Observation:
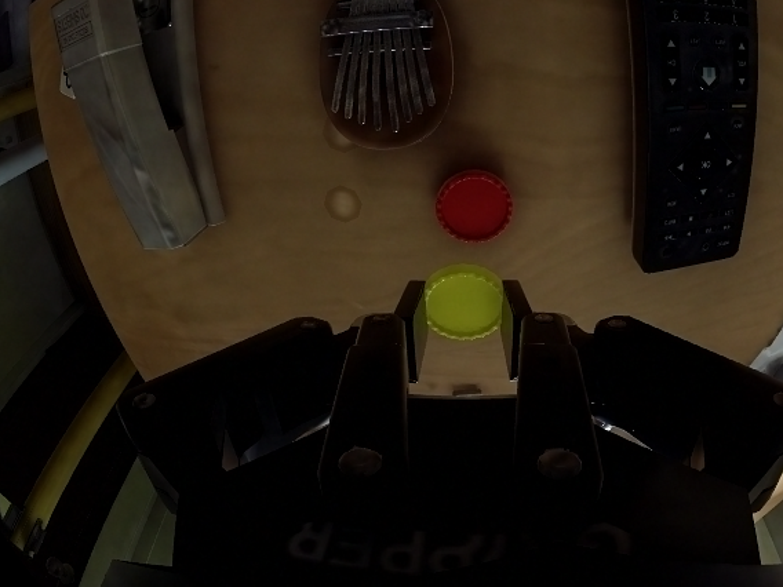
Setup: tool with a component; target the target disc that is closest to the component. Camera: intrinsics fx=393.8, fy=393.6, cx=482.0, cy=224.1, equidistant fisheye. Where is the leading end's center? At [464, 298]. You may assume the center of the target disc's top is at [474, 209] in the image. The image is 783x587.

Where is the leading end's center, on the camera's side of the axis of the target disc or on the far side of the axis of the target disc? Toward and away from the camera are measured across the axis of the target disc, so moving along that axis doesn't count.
far side
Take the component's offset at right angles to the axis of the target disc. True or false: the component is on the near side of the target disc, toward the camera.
False
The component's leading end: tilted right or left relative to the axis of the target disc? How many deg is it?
right, 0.4°
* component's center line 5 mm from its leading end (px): [464, 307]
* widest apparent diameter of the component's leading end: 85 px
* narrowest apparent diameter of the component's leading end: 66 px
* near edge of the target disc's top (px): [474, 173]
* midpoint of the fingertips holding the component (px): [464, 305]
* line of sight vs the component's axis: 38.4°
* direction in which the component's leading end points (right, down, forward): [-0.03, -0.46, 0.89]
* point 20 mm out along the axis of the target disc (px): [475, 232]
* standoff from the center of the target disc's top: 32.5 mm
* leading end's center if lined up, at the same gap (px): [476, 249]
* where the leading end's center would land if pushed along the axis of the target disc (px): [464, 253]
